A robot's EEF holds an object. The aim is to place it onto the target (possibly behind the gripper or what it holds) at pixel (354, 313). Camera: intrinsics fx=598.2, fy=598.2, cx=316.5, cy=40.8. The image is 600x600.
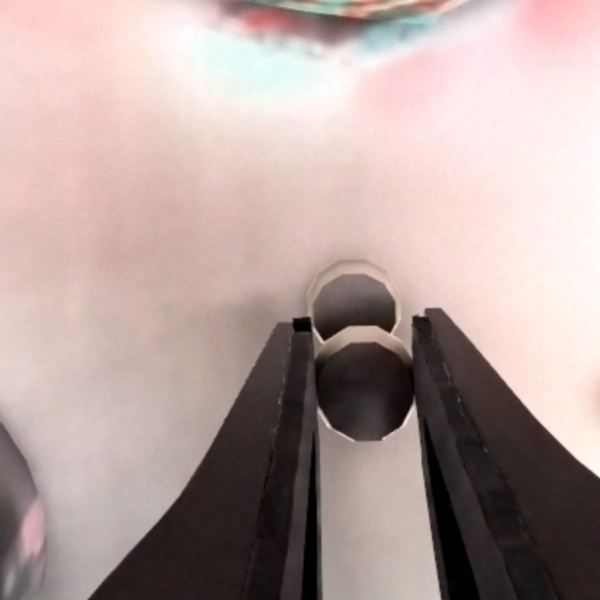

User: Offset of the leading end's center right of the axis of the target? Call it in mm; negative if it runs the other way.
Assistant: 0.3
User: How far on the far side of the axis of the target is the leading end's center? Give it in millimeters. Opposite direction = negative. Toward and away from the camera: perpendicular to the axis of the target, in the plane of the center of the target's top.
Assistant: 5.4
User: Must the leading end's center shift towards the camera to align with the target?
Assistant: Yes
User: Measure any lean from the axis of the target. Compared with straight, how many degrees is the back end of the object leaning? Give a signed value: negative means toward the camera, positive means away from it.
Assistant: -8°
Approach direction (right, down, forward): [0.00, -0.08, 1.00]
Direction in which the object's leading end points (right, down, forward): [0.03, 0.07, 1.00]
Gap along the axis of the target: 8.6 mm
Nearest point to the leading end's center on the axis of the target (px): (358, 343)
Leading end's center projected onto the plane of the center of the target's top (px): (359, 344)
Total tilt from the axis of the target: 8 degrees
